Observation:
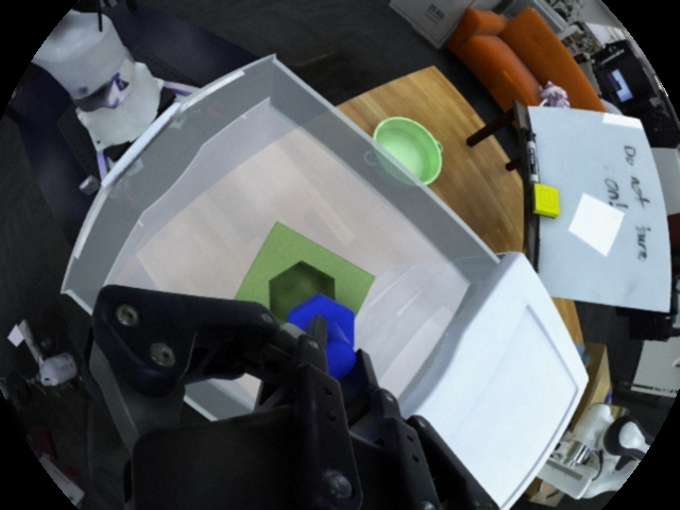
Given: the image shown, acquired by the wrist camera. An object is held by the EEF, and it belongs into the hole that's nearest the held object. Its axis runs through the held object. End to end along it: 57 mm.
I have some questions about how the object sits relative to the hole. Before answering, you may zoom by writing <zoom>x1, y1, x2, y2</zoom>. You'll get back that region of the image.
<zoom>190, 200, 430, 440</zoom>
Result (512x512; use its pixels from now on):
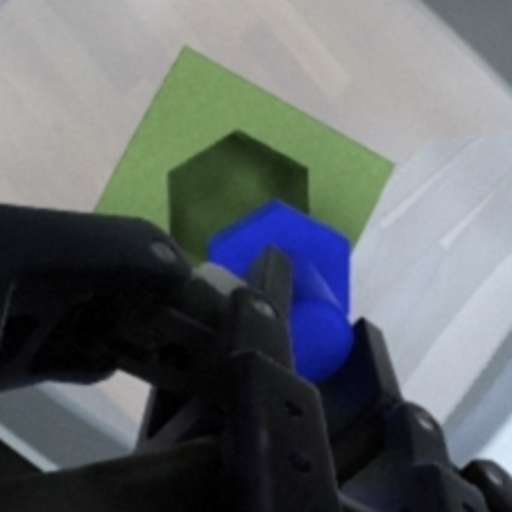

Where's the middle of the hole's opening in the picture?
[239, 211]

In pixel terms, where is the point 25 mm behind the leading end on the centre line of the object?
[287, 298]

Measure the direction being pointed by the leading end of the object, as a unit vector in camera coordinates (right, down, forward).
[-0.20, -0.03, 0.98]

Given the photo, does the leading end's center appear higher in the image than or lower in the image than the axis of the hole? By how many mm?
Lower, 19.6 mm

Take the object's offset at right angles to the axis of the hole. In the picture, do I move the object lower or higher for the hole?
Move it higher in the picture.

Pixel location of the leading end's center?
[276, 271]

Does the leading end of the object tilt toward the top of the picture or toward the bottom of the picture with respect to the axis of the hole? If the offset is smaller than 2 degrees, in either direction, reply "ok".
Up

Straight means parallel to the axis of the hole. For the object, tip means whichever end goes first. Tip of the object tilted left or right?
Right

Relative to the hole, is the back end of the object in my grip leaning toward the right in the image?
No

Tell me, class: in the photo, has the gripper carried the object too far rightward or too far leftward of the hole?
It has carried it too far rightward.

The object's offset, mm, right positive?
11.3 mm

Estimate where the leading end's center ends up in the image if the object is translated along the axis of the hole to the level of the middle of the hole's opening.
[273, 269]

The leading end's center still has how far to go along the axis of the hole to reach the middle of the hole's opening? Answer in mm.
Unclear from nearly end-on: roughly 0 to 11 mm. A side view would settle it.
